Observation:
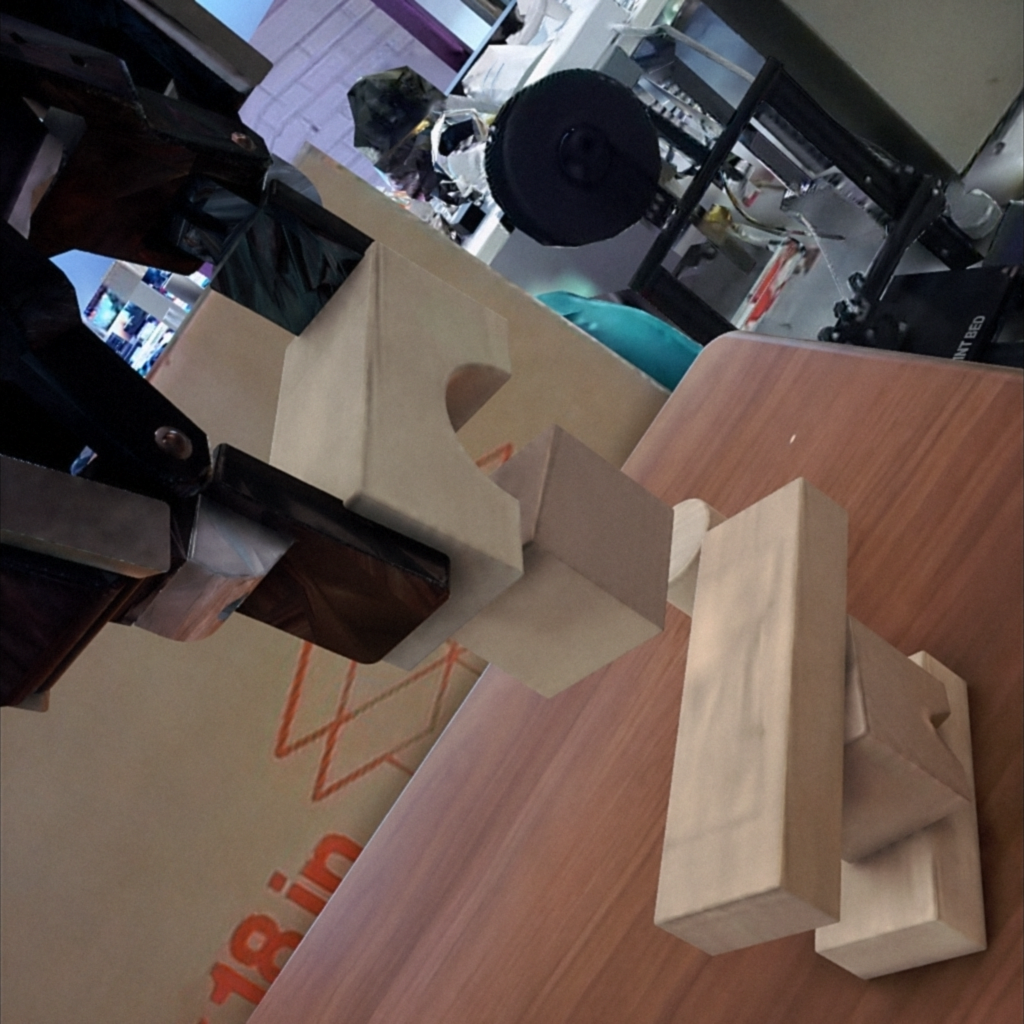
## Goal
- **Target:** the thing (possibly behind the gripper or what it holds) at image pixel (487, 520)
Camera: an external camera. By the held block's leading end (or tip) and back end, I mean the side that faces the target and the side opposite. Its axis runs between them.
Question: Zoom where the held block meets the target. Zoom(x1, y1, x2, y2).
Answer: zoom(210, 210, 690, 690)
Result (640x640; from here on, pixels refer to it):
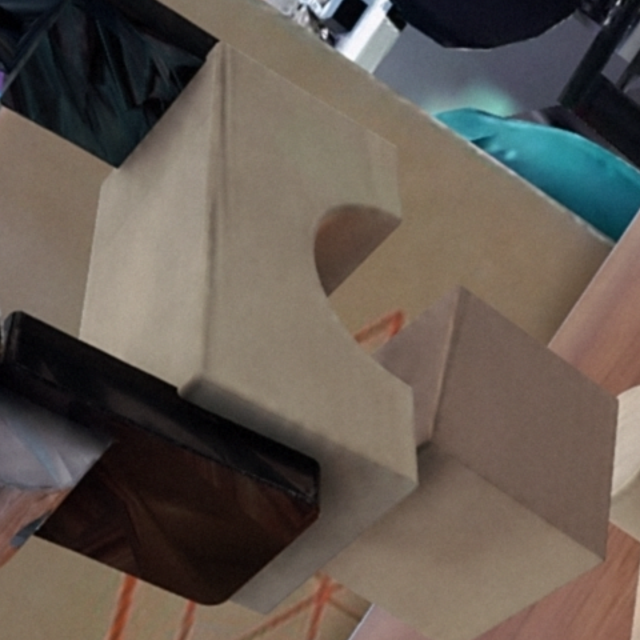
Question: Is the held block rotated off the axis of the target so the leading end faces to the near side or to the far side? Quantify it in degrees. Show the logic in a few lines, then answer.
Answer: If it were straight, the held block would be seen about 71° from end-on
It's seen about 65° from end-on
Its back end leans 71 - 65 = 6° to the near side, so its leading end points to the far side
So: Far side, 6°
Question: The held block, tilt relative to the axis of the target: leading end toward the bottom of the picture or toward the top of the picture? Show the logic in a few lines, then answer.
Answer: Leading end at (337, 368)
20 mm back along its center line: (203, 297)
If it were straight, that would be at (207, 280)
The difference has a component of 15.9 px toward the bottom of the picture
At about 8.28 px/mm, that's 15.9 / 8.28 = 1.9 mm
Its back end leans asin(1.9 / 20) = 5° that way, so its leading end points toward the top of the picture
So: Up
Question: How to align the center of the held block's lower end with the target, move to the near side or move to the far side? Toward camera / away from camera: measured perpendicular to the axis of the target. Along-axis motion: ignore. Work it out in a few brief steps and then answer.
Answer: Leading end at (337, 368), target at (369, 413)
Gap along the axis ≈ 7.9 mm
Pushed straight on, it lands at (385, 400)
Its miss has a component of 6.3 px to the near side
Scale that way ≈ 2.73 px/mm
Offset = 6.3 / 2.73 = 2.3 mm
So: Far side
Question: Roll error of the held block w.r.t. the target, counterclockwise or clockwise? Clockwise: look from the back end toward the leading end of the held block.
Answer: Counterclockwise
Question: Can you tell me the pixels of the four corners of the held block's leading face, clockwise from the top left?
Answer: (399, 146), (421, 487), (265, 620), (273, 278)
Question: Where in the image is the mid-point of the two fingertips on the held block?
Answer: (310, 346)
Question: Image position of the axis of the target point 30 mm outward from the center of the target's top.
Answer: (178, 286)
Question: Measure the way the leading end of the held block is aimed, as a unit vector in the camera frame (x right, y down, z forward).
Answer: [0.78, 0.41, 0.47]
